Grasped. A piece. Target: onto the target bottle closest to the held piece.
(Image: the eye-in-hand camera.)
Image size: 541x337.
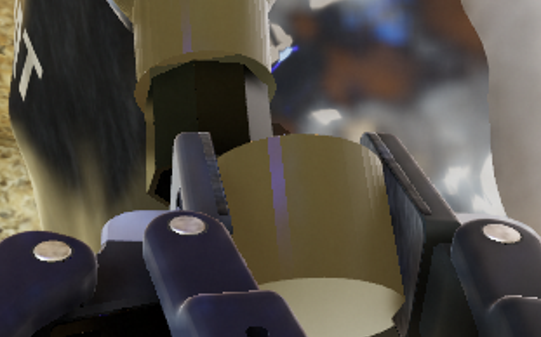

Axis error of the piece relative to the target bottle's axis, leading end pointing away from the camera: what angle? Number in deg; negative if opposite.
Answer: 1
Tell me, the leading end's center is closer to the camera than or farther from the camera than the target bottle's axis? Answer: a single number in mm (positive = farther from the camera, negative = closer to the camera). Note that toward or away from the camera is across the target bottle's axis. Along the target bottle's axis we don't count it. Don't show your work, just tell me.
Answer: -17
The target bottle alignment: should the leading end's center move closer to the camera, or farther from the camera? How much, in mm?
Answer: 17 mm farther
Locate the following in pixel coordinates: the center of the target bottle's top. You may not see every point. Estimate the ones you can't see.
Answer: (211, 186)
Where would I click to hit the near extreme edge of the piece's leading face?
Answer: (290, 132)
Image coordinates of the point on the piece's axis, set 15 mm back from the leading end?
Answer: (299, 256)
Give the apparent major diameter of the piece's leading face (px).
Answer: 181
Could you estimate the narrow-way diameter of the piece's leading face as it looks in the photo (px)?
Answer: 85
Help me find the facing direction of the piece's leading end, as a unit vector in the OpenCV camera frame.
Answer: [0.01, -0.83, 0.55]
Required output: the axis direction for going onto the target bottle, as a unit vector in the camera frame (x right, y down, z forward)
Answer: [-0.01, -0.84, 0.54]
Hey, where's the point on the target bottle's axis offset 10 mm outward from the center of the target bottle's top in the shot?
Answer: (214, 231)
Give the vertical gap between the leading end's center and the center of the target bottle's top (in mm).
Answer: 8
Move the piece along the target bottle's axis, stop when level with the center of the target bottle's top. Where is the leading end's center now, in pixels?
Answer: (285, 138)
